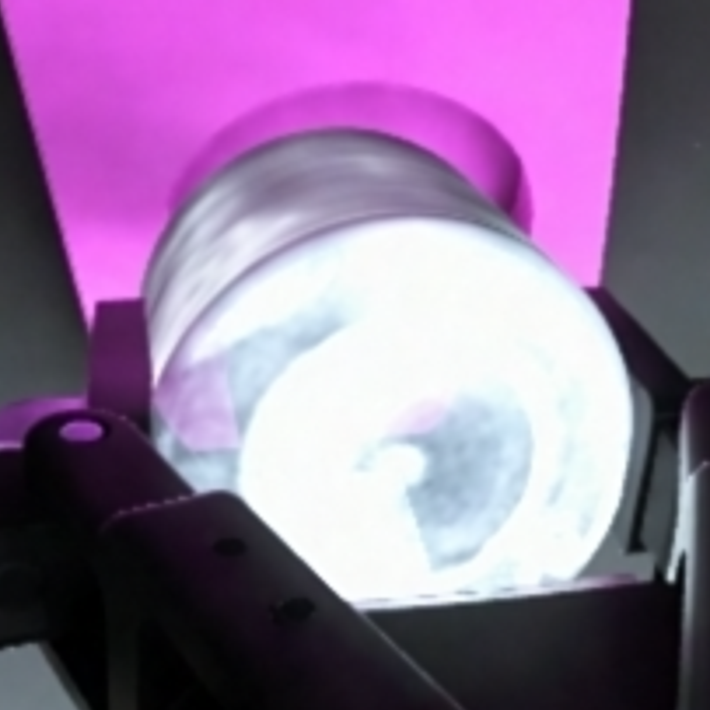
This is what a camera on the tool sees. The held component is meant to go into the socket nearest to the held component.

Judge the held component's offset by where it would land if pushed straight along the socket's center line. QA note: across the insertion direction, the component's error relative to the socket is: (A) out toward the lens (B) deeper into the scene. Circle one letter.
A
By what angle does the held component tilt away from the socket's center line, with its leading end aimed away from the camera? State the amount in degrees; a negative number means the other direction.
27.0
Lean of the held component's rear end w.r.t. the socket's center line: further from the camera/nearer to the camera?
Nearer
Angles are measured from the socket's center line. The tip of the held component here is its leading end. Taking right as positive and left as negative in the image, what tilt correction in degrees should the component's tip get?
7.3°
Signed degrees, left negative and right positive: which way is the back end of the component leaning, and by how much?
+7.3°
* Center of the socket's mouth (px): [339, 242]
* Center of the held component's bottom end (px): [321, 332]
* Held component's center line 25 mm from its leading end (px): [349, 397]
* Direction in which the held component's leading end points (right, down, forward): [-0.04, -0.24, 0.97]
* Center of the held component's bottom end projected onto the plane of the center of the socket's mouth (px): [313, 232]
